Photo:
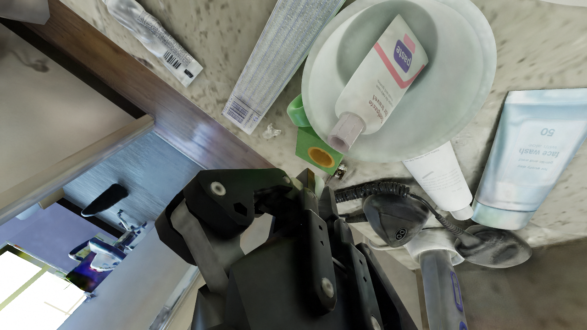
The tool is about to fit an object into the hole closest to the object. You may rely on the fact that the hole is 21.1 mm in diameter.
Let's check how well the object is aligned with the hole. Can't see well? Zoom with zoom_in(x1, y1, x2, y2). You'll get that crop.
zoom_in(270, 120, 370, 220)
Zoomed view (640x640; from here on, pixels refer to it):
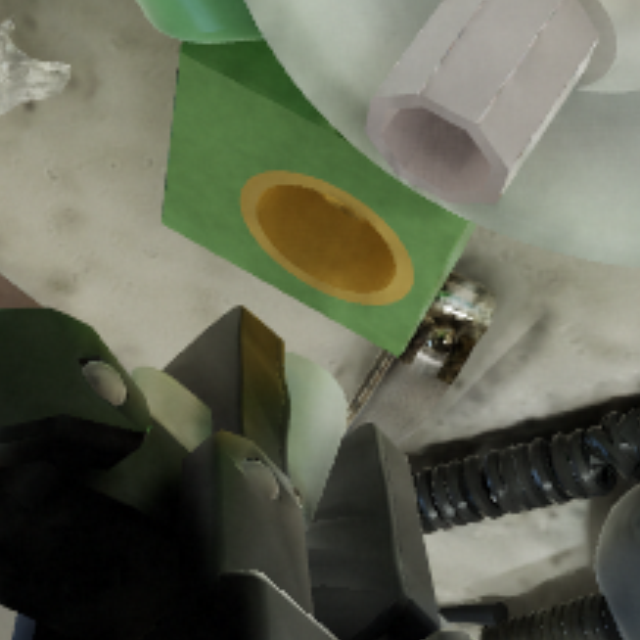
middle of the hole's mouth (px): (324, 240)
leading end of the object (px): (279, 403)
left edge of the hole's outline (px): (257, 198)
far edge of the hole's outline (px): (304, 273)
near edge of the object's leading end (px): (304, 353)
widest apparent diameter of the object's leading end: 140 px
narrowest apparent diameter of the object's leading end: 107 px
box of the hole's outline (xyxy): [255, 185, 395, 292]
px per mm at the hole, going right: 7.5
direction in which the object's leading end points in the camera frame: [0.25, -0.53, 0.81]
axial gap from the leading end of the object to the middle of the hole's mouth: 24.0 mm
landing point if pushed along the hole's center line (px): (367, 263)
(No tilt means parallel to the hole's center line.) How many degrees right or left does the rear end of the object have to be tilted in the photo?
10° left.
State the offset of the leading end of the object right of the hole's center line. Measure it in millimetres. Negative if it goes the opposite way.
6.5
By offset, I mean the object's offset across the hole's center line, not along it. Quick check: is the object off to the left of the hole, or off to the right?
It's off to the right.
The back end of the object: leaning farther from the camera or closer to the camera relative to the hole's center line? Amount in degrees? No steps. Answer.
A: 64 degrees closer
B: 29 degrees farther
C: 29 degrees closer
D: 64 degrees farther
C
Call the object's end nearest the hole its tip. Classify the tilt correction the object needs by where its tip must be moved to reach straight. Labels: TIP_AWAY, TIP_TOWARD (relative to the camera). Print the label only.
TIP_TOWARD
